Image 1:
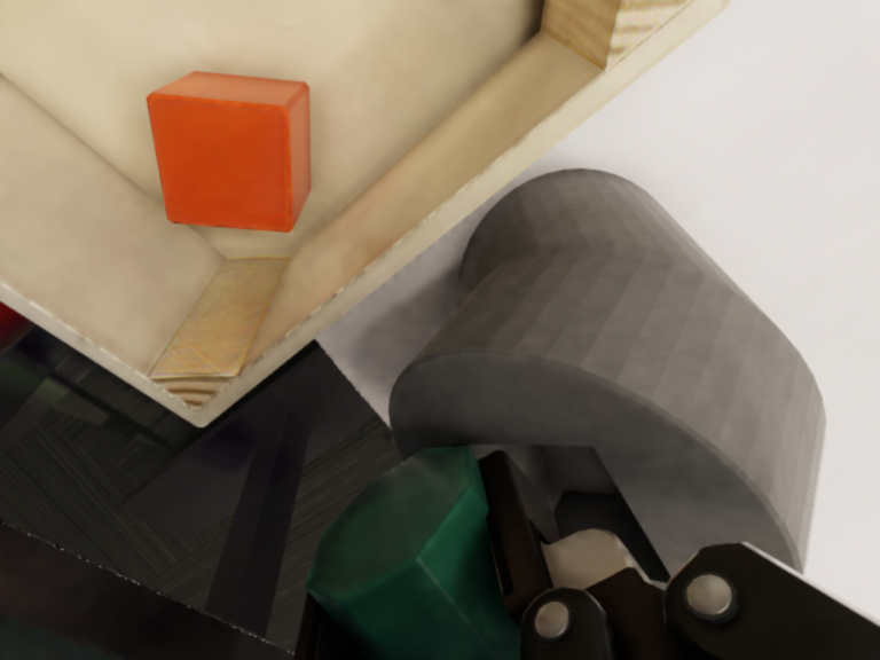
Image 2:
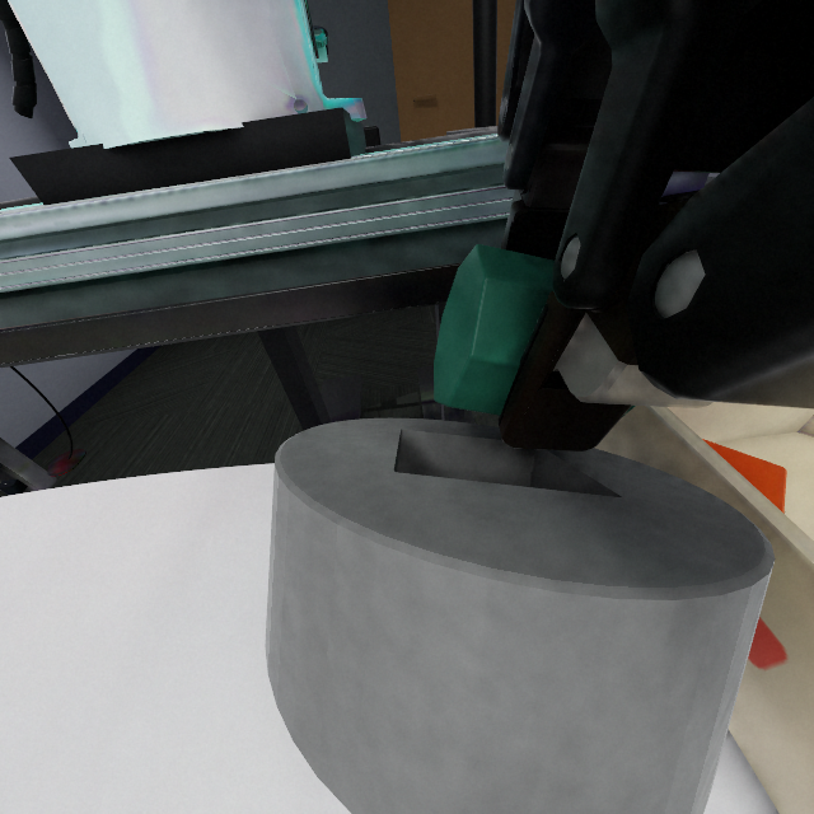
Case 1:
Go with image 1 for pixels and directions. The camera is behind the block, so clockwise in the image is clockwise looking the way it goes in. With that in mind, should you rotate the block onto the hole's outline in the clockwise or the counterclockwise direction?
Rotate it in the clockwise direction.
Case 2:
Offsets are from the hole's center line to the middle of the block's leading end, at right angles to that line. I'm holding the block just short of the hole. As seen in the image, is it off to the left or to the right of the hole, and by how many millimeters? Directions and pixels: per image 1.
To the left, 10.9 mm
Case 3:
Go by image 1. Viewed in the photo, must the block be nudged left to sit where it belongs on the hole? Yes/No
No
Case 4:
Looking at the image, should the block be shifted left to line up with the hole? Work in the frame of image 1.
No
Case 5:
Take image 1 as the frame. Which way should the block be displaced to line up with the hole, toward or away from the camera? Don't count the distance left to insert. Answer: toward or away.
away
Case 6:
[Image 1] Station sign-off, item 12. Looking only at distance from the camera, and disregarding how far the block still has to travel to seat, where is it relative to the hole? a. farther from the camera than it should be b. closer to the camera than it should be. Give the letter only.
b
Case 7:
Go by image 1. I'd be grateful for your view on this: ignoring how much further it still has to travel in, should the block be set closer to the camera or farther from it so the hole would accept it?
farther
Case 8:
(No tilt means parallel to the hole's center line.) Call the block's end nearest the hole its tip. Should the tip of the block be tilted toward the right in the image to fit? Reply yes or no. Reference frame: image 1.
no
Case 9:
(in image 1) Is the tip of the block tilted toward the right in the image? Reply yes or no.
yes
